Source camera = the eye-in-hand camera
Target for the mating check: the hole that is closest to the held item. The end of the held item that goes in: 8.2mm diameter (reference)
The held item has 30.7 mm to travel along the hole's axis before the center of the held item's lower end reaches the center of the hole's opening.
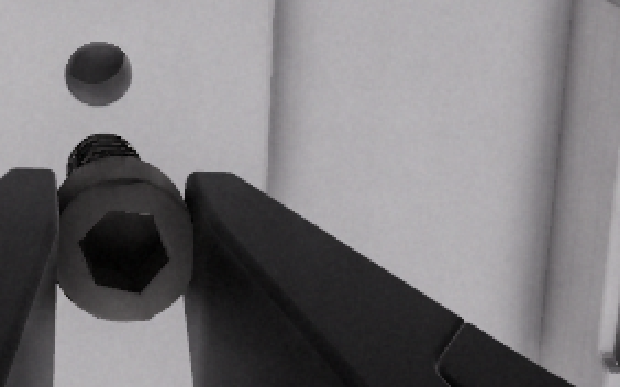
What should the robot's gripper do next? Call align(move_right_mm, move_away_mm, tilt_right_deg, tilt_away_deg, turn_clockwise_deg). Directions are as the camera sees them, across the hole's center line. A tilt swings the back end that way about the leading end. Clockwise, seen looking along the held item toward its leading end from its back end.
align(2.1, -0.4, -1, 9, 0)
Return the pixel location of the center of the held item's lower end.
[103, 169]
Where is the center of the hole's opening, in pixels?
[98, 74]
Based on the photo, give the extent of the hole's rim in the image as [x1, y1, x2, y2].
[66, 42, 131, 105]
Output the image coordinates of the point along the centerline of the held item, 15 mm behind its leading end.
[113, 207]
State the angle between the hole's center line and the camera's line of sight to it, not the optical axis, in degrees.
19
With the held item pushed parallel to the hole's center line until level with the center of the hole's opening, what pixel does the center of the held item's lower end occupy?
[83, 80]
